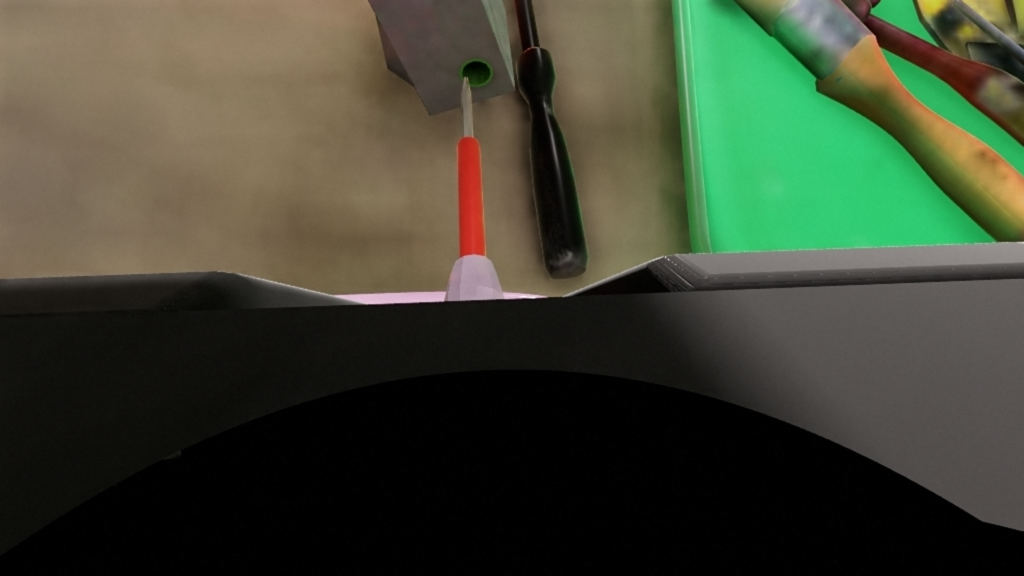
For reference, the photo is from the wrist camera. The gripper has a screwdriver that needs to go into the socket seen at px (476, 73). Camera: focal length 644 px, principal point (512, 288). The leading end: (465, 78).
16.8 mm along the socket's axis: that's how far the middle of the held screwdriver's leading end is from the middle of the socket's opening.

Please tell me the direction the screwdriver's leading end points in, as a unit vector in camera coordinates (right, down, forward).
[-0.07, -0.81, 0.58]
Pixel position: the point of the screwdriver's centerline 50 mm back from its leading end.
(472, 249)
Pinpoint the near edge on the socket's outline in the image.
(475, 61)
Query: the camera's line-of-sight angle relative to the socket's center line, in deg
38 degrees
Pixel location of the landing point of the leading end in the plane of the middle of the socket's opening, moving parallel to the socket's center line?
(462, 33)
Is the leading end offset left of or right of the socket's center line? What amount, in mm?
Left, 3 mm
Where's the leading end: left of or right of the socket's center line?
Left
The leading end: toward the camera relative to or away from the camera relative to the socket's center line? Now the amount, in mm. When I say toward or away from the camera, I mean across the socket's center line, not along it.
Toward, 12 mm
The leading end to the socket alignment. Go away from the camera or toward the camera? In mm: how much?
Away, 12 mm
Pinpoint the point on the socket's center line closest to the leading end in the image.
(479, 118)
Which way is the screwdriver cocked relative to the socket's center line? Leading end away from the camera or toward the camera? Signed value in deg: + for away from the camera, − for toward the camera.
2
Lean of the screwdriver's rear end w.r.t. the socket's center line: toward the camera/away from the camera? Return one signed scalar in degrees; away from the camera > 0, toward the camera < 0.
-2
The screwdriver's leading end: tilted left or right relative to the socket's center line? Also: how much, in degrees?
Right, 1 degree
